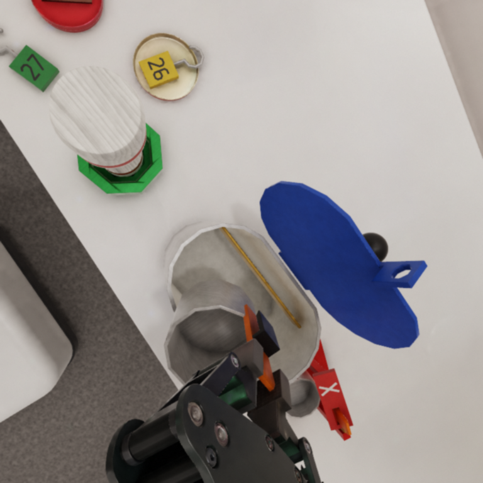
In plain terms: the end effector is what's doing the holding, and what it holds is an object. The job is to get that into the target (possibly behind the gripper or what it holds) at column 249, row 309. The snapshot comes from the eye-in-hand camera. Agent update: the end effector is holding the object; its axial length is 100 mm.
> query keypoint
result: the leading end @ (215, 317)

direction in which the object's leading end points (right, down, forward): [-0.06, -0.22, 0.97]
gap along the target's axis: 12.1 mm
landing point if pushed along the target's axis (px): (212, 312)
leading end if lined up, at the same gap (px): (253, 314)
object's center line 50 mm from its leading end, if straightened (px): (230, 342)
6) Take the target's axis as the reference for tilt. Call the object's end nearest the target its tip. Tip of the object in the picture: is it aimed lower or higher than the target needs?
higher
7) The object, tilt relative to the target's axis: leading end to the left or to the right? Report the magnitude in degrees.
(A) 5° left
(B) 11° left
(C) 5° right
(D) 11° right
D
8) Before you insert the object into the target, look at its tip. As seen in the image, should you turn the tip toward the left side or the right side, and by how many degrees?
The left side, 11 degrees
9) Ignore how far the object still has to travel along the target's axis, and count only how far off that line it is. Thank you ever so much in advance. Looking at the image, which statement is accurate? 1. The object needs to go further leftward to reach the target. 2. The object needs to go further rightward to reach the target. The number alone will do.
2
